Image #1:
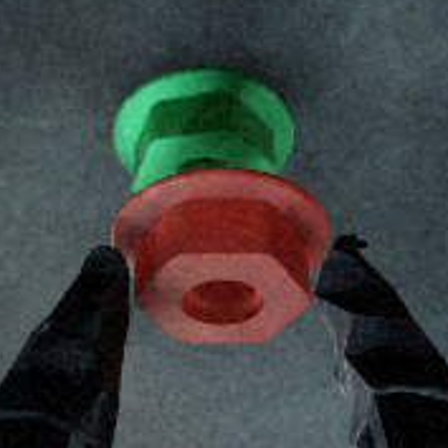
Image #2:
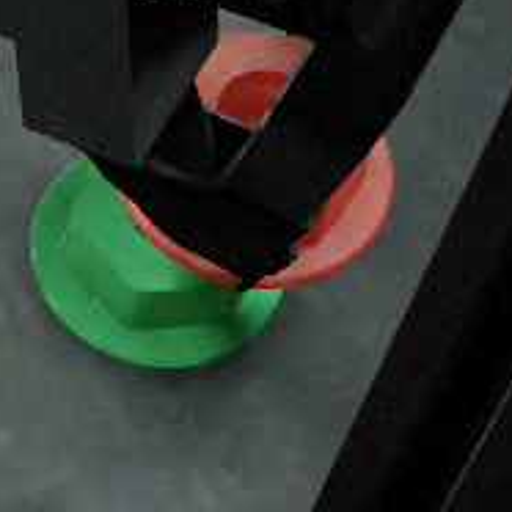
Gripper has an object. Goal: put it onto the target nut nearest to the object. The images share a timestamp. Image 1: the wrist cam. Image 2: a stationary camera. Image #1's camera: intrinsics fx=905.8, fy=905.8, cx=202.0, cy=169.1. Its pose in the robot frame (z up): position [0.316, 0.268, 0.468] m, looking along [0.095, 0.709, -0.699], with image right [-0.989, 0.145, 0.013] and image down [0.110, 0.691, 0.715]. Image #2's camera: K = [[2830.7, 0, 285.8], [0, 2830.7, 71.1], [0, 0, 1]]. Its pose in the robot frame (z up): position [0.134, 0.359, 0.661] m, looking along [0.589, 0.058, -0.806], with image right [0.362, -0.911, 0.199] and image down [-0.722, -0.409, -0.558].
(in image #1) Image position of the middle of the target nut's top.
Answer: (204, 182)

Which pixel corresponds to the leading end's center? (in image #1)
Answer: (220, 235)

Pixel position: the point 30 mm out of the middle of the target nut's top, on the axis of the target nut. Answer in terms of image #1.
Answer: (207, 319)

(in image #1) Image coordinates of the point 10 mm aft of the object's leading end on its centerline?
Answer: (221, 287)

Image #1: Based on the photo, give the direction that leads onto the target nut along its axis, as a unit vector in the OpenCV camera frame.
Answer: [-0.01, -0.71, 0.70]

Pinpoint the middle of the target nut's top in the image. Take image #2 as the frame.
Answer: (174, 207)

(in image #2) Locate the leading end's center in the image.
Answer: (253, 172)

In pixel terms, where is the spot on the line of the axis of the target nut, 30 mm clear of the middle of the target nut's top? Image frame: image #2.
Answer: (216, 78)

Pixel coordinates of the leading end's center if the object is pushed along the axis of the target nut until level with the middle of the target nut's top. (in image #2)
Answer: (223, 255)

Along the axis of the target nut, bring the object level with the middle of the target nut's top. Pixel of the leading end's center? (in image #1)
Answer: (217, 147)

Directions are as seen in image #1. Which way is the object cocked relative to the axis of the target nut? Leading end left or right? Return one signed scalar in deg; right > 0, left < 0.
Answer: 0

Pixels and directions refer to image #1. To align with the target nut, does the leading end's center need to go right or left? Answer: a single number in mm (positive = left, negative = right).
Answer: 2.5

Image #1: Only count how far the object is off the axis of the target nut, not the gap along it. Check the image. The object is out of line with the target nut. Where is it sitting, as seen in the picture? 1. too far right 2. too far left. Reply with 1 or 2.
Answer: 1

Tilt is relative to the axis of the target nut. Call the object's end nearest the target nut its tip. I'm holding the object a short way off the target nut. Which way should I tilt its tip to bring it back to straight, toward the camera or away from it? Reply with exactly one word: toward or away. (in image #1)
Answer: away

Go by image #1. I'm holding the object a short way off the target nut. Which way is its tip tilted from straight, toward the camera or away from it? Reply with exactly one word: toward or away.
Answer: toward

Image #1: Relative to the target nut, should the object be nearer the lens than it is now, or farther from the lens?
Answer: Farther
